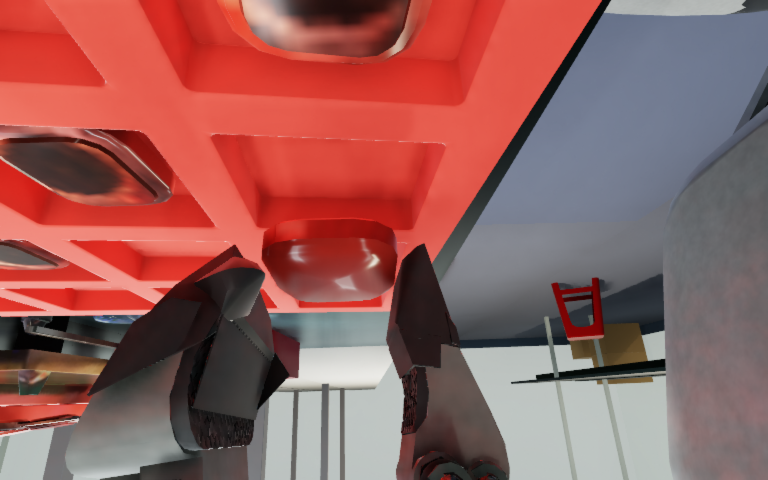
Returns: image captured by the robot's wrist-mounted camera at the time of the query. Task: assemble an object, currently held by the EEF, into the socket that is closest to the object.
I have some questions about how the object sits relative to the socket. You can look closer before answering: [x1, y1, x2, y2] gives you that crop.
[100, 0, 570, 470]
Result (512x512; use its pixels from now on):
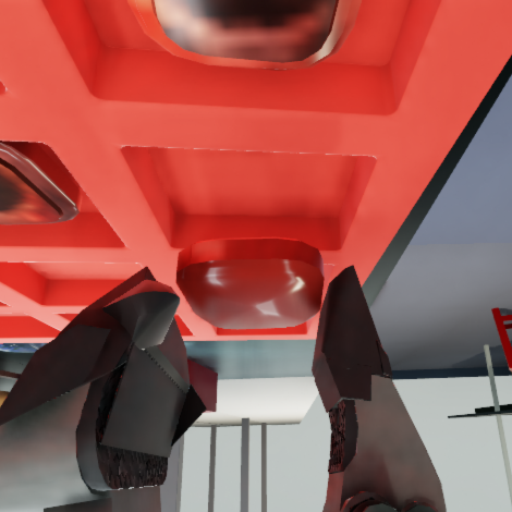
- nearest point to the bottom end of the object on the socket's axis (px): [255, 267]
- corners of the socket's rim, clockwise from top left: [118, 147], [383, 154], [340, 251], [170, 250]
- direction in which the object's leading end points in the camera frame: [-0.04, -0.89, 0.45]

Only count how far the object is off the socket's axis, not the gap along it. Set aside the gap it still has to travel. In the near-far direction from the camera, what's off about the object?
It's too far from the camera.

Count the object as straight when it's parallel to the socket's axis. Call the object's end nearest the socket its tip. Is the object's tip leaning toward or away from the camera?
It's leaning away from the camera.

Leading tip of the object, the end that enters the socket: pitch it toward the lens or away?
Toward the lens
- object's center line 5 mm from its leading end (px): [254, 289]
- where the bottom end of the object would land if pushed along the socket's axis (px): [255, 216]
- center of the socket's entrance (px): [256, 211]
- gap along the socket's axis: 15.0 mm
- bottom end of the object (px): [254, 270]
